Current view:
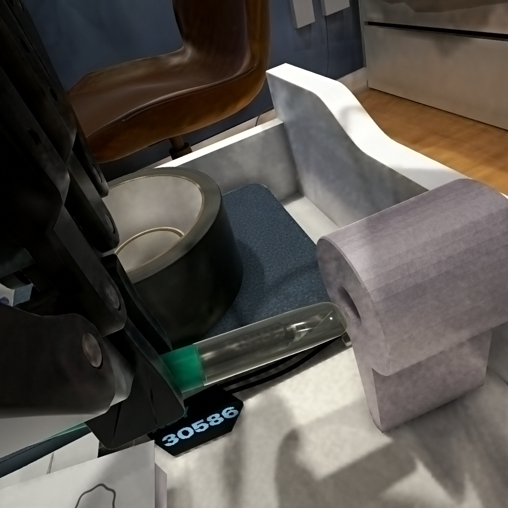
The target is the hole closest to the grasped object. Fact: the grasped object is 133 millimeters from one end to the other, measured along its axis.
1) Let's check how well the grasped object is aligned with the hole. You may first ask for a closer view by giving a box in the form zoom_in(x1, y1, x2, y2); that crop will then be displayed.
zoom_in(110, 180, 390, 460)
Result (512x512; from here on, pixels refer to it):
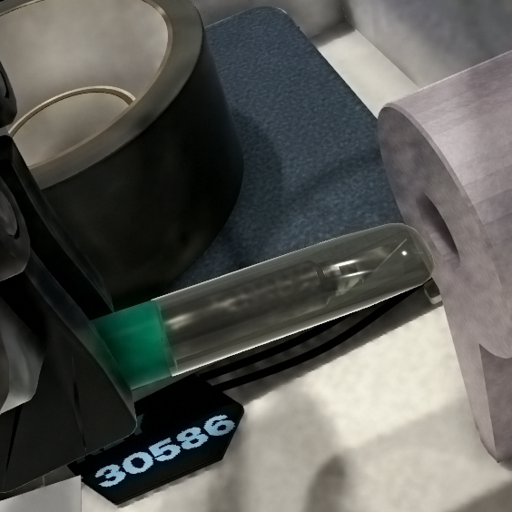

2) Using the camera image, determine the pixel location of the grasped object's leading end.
(425, 246)

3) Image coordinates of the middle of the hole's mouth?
(436, 229)

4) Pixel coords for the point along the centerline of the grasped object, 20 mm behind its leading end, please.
(313, 284)

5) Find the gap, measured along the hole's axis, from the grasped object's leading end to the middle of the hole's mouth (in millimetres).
3.8

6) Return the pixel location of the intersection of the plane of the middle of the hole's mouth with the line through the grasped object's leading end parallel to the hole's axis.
(446, 236)

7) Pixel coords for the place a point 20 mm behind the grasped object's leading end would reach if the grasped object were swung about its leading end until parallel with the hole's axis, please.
(315, 294)

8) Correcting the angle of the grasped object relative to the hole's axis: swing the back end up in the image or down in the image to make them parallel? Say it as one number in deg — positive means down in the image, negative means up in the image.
+5

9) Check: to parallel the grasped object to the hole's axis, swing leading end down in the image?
no

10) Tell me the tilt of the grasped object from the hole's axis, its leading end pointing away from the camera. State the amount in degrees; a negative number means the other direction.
+6

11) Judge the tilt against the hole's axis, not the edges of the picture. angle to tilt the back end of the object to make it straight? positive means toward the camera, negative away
-6°

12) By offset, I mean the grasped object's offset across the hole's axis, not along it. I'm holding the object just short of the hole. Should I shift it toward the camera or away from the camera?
I should shift it away from the camera.

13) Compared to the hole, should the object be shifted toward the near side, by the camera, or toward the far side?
Toward the far side, 3.4 mm.
